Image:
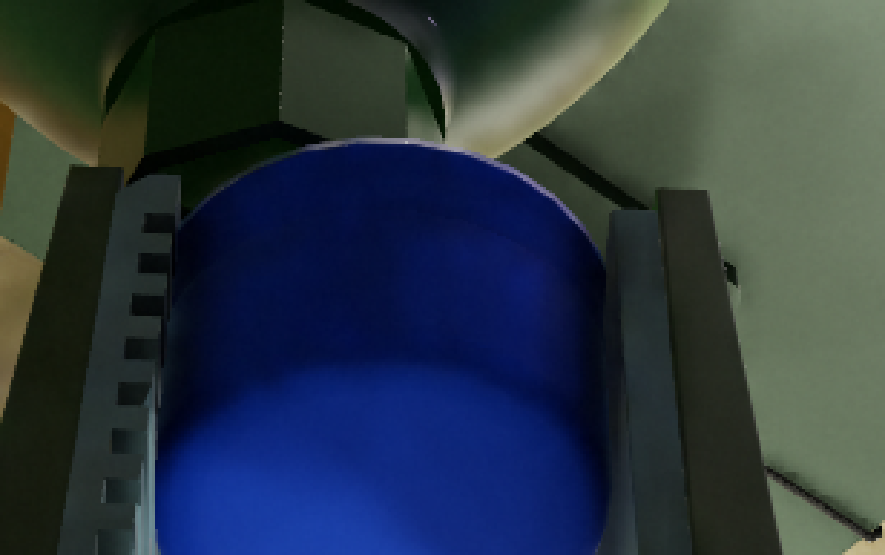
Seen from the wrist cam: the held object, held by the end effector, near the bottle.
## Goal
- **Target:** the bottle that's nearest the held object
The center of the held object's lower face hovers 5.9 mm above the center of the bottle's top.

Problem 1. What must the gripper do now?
Shift the held object 7.9 mm left. Then slide it straight on.

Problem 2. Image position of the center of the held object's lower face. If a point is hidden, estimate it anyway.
(382, 318)

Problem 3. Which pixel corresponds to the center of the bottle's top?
(268, 266)

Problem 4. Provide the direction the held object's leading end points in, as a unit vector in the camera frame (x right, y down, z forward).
[-0.01, -0.56, 0.83]

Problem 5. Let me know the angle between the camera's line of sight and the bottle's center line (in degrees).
40°

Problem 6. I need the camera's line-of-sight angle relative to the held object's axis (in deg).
43°

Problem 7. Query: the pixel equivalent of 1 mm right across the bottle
14.4

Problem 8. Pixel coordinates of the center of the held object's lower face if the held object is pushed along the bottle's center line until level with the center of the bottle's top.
(382, 261)

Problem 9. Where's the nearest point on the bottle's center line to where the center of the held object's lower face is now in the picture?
(265, 322)
